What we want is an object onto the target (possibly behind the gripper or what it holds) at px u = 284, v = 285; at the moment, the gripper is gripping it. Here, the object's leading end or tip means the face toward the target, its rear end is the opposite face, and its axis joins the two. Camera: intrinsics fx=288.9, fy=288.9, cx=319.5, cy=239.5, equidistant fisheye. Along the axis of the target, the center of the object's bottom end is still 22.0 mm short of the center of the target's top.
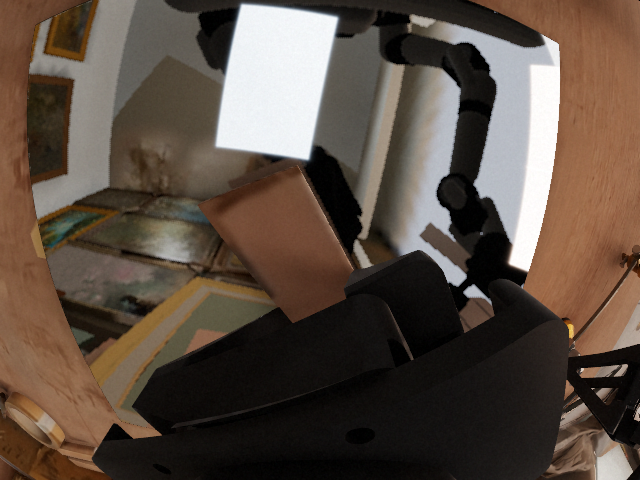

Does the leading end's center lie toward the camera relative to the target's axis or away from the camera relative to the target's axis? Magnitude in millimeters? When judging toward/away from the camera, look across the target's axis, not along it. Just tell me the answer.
Toward, 10.3 mm

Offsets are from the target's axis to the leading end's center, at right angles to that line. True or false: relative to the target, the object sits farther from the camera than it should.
False

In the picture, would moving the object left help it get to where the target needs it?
Yes

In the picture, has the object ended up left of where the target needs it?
No

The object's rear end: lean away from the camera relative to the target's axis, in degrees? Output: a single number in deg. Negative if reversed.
5

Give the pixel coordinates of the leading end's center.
(313, 288)

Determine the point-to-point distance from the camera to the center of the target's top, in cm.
16.0 cm

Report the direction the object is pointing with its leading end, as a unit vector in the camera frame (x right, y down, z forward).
[-0.09, -0.43, 0.90]

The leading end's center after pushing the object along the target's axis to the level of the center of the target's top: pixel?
(310, 267)
